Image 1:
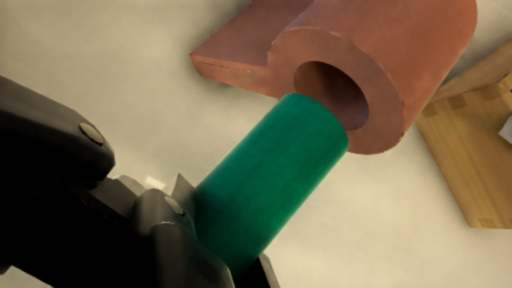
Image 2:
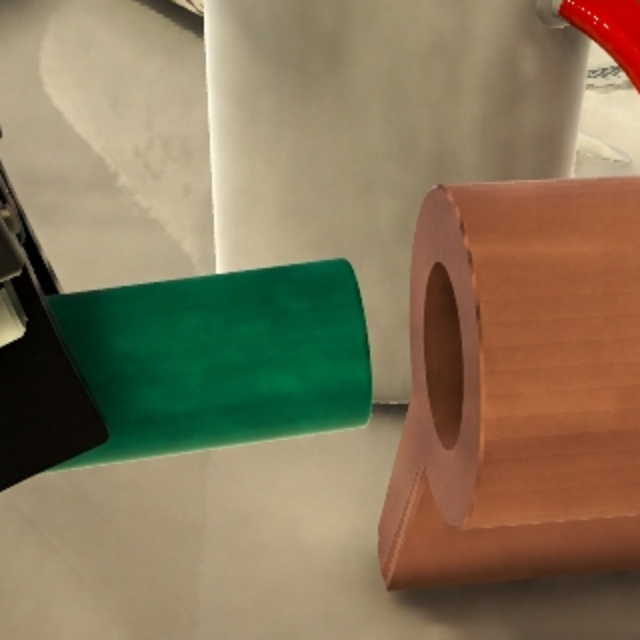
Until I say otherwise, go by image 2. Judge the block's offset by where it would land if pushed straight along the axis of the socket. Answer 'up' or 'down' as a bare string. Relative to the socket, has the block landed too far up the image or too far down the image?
up
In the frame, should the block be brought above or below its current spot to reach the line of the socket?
Below
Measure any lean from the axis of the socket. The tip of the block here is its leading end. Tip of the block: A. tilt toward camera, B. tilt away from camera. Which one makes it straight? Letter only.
B
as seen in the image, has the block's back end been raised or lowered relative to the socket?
it's been lowered.
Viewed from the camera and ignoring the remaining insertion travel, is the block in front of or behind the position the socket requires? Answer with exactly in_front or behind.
in_front
